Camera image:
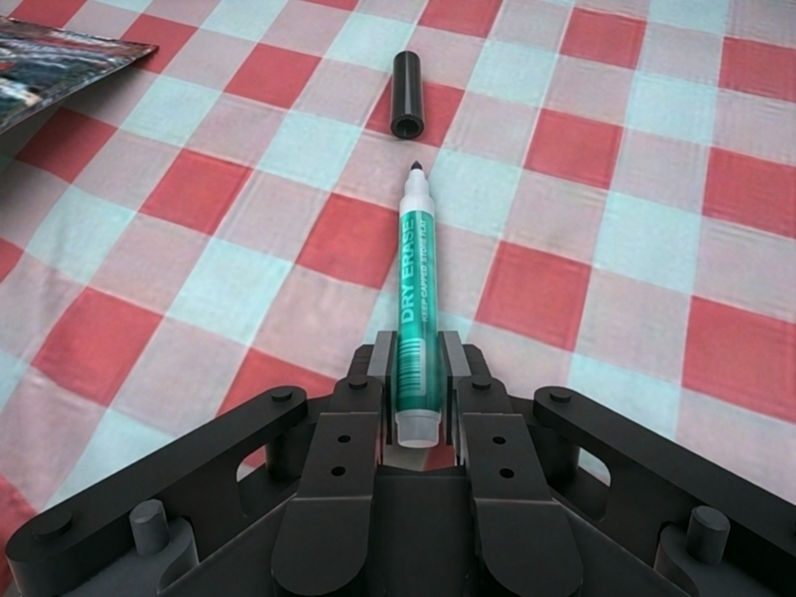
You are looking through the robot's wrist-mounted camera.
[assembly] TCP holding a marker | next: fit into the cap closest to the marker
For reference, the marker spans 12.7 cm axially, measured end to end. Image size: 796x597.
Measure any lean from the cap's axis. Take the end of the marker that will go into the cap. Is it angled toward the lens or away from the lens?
Away from the lens

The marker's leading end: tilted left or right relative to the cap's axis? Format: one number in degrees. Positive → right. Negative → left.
1

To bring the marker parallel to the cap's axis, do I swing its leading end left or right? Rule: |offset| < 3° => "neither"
neither

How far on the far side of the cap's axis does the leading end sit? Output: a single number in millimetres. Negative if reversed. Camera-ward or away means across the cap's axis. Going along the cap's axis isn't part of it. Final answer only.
2
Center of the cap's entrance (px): (407, 127)
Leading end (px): (416, 161)
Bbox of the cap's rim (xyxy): [395, 119, 418, 136]
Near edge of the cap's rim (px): (407, 119)
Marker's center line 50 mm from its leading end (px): (417, 248)
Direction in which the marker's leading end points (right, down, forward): [0.02, -0.86, 0.50]
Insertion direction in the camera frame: [0.00, -0.92, 0.39]
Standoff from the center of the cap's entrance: 18 mm
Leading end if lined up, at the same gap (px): (407, 158)
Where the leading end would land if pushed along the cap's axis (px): (416, 131)
